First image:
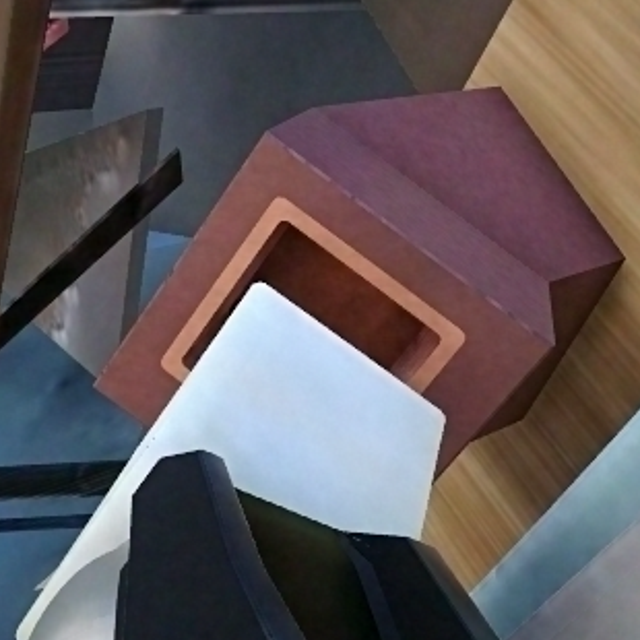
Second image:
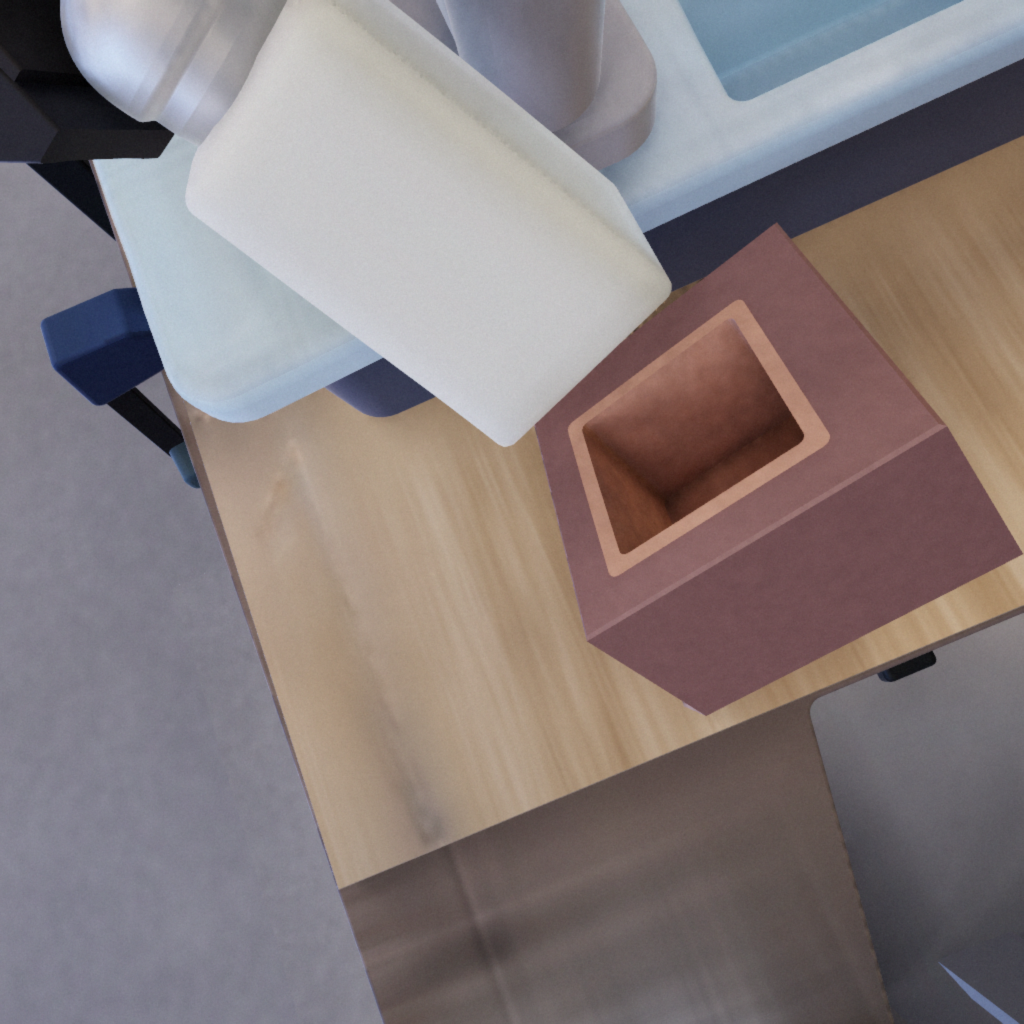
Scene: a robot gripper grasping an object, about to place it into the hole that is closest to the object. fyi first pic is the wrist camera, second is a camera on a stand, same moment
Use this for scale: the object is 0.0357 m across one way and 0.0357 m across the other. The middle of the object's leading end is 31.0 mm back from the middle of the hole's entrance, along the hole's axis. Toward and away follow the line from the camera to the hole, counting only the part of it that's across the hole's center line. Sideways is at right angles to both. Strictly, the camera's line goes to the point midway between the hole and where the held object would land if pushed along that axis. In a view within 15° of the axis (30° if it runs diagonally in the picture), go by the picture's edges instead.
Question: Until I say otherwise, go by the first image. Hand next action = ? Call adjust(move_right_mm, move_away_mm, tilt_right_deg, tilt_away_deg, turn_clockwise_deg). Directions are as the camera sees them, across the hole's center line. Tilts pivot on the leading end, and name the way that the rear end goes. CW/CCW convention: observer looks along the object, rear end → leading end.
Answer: adjust(-4.1, 0.3, -1, 6, 1)

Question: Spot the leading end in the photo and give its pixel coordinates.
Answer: (288, 431)

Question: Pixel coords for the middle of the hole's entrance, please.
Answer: (306, 351)

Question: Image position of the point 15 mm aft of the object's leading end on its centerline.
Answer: (272, 468)

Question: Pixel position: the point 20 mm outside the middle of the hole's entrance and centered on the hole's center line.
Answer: (281, 392)

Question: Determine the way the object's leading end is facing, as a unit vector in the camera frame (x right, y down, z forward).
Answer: [0.14, -0.16, 0.98]

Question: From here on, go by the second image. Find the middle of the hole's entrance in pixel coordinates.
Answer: (678, 431)

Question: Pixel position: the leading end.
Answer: (568, 318)

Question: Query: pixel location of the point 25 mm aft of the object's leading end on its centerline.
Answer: (449, 225)

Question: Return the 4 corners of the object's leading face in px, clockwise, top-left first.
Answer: (620, 191), (681, 293), (511, 454), (485, 336)

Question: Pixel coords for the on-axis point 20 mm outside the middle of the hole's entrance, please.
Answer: (616, 368)

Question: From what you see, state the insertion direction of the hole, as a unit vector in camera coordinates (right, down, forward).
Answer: [0.65, 0.47, 0.60]

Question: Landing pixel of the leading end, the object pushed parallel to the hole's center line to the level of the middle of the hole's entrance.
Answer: (668, 420)

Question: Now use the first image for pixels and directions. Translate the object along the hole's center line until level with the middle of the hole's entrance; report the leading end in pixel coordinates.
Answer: (326, 361)

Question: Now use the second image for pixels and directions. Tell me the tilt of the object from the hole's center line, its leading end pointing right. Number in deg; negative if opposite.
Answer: +6
